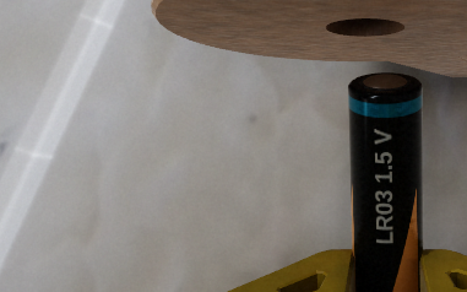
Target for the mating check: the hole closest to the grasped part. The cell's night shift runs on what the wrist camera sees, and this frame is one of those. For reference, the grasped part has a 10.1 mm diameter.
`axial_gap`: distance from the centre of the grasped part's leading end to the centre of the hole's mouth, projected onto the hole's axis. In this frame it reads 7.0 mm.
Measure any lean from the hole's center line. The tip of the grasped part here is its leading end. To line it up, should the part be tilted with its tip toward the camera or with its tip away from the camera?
Tilt it 26° with its tip away from the camera.
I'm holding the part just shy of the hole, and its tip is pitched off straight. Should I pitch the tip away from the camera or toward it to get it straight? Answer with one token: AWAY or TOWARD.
AWAY
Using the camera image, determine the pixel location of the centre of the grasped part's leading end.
(385, 79)
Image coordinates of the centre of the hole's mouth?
(365, 28)
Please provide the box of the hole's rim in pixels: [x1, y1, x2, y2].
[325, 18, 404, 36]
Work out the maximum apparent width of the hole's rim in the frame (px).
79
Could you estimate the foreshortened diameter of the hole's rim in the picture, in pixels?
18
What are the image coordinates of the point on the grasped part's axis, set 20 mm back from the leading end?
(387, 215)
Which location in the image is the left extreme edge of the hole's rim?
(325, 28)
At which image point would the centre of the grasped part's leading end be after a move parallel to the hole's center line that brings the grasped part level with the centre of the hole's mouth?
(384, 29)
